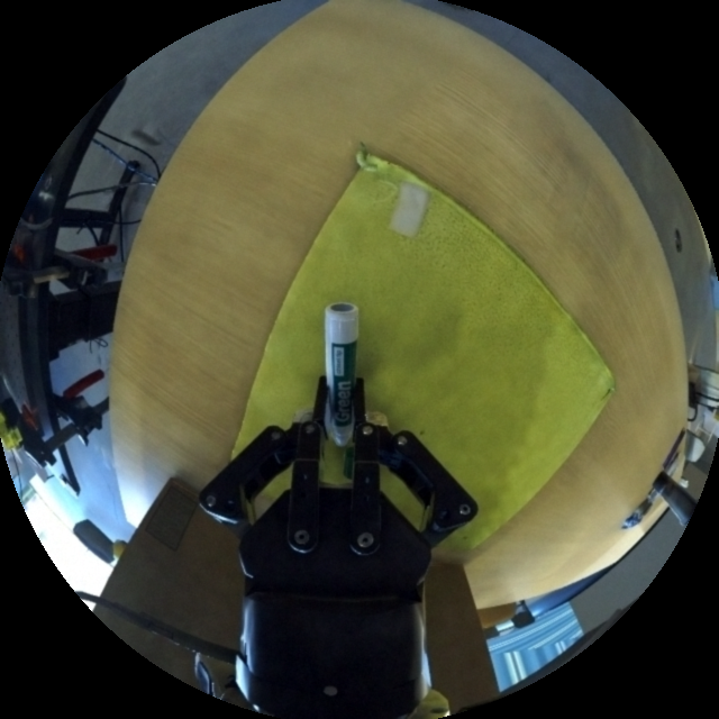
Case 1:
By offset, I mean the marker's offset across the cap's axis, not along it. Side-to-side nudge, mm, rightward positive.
10 mm

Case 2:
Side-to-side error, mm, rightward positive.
-10 mm

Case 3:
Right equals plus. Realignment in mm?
10 mm

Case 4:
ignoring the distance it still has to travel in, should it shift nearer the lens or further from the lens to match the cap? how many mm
further from the lens, 2 mm

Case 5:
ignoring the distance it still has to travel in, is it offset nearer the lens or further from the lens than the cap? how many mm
nearer the lens, 2 mm

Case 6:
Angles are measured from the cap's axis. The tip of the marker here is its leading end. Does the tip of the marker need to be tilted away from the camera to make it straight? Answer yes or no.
no

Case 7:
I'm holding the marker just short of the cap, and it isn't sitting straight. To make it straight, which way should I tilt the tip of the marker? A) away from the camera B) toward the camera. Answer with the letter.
B
